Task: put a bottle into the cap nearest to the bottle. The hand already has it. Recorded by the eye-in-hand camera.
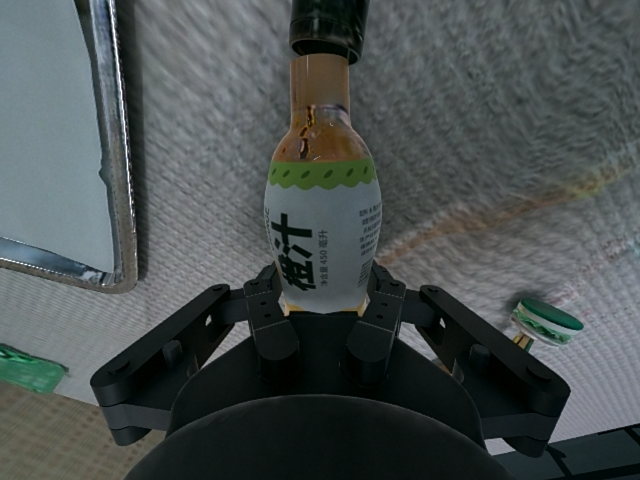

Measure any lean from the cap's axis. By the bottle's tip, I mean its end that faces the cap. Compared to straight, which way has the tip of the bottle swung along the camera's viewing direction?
Away from the camera
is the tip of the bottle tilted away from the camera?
yes
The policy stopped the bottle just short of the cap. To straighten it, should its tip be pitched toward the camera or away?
Its tip should be pitched toward the camera.
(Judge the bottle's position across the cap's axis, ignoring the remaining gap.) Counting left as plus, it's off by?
2.2 mm
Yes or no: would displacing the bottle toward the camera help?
Yes
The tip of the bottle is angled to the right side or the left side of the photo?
It is angled to the left side.
